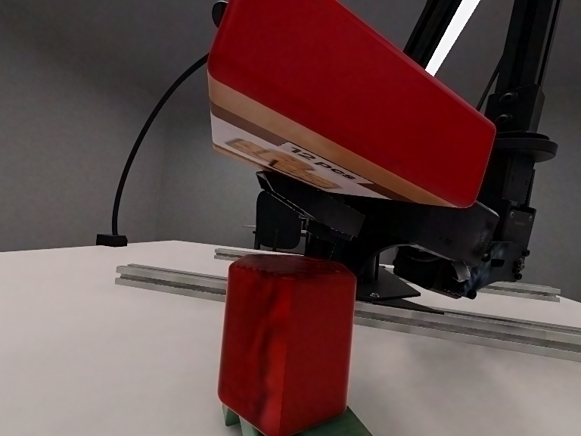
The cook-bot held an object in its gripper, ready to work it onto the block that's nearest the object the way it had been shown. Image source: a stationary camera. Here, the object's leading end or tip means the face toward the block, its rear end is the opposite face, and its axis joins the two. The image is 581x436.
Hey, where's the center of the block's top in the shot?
(292, 262)
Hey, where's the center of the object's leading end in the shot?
(291, 168)
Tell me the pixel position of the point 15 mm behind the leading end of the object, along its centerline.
(309, 121)
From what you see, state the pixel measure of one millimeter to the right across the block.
2.9
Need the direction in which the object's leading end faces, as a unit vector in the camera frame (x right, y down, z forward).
[-0.35, 0.93, 0.05]
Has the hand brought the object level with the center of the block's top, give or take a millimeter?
no
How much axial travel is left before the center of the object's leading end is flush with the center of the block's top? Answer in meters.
0.0300 m
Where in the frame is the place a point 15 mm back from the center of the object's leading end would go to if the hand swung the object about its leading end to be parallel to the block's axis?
(295, 120)
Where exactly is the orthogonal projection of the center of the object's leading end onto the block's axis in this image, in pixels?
(299, 176)
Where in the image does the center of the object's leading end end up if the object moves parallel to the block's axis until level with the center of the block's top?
(283, 267)
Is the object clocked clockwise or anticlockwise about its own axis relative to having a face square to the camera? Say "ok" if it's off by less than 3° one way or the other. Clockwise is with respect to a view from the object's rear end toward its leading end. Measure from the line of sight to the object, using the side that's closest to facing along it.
anticlockwise
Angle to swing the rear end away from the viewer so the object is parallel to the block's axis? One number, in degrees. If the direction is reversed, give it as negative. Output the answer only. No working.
+4.3
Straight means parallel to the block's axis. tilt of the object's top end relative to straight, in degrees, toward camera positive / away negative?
+4.3°
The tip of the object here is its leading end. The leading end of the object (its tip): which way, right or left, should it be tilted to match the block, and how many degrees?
Right, 15.9°
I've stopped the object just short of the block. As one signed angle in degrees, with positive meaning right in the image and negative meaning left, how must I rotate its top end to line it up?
-15.9°
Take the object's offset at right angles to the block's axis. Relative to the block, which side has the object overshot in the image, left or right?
Left
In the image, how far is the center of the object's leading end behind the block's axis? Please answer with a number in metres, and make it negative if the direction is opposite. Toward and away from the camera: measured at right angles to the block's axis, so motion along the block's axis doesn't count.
-0.0101
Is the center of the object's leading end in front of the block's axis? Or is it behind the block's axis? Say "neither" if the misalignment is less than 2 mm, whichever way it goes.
in front
